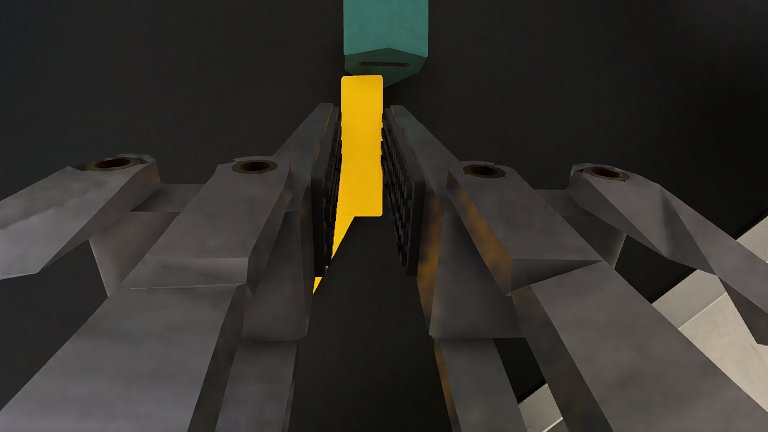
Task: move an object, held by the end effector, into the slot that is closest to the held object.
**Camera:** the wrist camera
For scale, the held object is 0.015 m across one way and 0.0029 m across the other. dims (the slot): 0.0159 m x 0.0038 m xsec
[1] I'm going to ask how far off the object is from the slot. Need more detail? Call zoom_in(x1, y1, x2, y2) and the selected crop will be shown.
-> zoom_in(240, 40, 450, 250)
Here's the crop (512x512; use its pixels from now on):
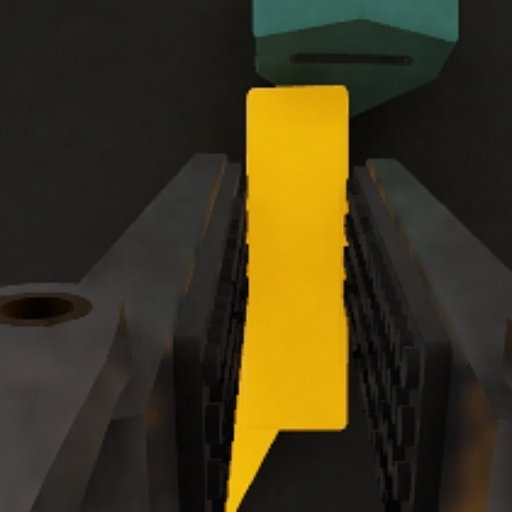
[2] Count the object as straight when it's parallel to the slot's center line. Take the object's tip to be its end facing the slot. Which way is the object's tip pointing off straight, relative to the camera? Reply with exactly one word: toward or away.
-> away
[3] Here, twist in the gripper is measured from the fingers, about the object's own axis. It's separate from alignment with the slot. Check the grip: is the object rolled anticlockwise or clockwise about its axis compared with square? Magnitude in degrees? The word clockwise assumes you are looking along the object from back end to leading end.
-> anticlockwise, 9.4 degrees
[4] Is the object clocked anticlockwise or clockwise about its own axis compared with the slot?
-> anticlockwise
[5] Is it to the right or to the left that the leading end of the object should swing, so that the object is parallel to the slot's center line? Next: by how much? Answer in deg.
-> left, 0.6 degrees
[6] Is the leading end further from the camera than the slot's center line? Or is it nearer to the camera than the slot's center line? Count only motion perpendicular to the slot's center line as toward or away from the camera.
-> further
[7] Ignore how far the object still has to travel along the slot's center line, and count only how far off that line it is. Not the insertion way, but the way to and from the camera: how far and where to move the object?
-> 7.3 mm closer to the camera
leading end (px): (297, 88)
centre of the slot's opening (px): (351, 59)
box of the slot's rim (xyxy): [295, 53, 407, 64]
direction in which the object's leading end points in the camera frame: [0.00, -1.00, 0.06]
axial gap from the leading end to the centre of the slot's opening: 1.9 mm
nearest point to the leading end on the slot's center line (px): (351, 73)
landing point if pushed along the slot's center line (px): (297, 74)
